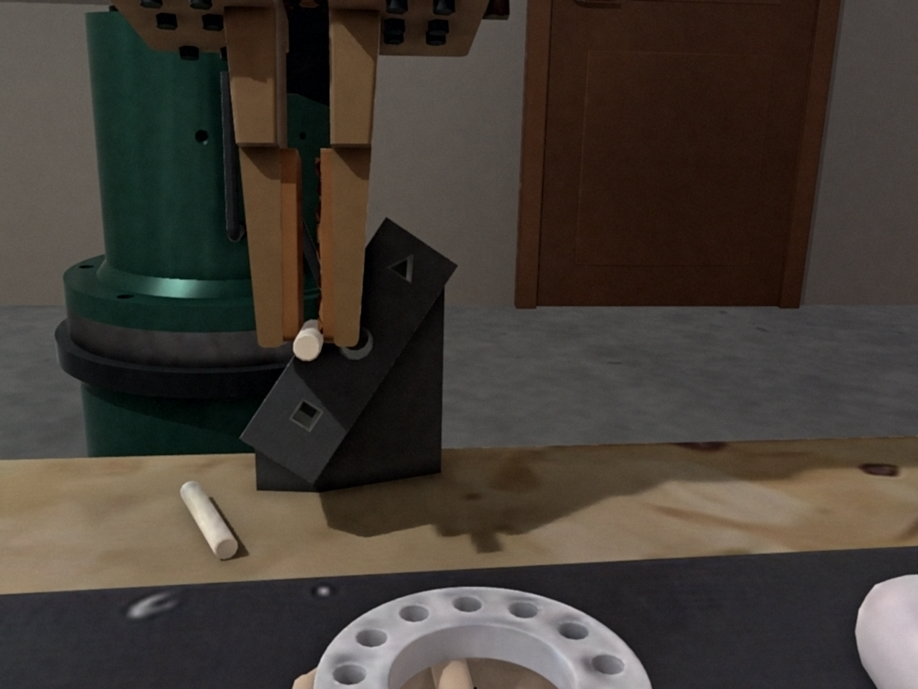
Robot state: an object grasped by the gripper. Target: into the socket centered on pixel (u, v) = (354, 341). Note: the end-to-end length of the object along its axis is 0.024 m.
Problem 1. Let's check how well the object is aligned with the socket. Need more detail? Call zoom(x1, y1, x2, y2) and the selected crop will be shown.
zoom(210, 240, 400, 430)
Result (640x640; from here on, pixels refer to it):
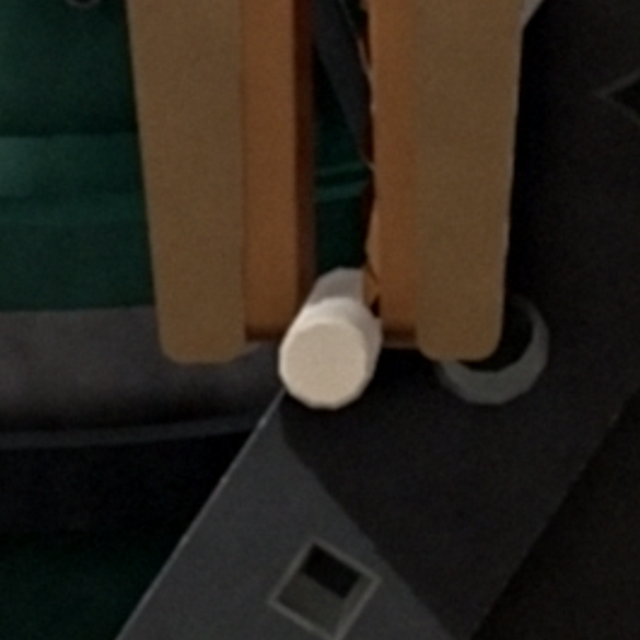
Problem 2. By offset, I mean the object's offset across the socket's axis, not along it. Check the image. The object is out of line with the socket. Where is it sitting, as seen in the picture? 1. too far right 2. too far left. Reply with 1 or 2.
2
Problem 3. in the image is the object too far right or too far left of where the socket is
too far left
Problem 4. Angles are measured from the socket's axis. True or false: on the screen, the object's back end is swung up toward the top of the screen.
False
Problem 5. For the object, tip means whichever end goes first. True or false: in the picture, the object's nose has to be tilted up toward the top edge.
False
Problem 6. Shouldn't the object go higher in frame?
No
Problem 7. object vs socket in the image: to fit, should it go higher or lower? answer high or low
low
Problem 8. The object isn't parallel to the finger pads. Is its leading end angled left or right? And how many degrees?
0.5° left
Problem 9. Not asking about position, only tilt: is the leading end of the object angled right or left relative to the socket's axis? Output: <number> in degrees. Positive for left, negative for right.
-0.4
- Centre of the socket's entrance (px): [487, 343]
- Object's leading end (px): [347, 308]
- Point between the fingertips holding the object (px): [337, 337]
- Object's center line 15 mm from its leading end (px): [334, 341]
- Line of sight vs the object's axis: 7.4°
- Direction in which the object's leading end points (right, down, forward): [-0.11, -0.13, 0.99]
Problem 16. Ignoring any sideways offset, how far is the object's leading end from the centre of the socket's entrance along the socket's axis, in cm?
Unclear when looking along the axis: about 0.00 to 1.20 cm. A side view would settle it.
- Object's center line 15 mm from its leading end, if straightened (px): [335, 327]
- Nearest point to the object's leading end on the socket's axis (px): [487, 344]
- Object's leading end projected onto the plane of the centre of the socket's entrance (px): [348, 307]
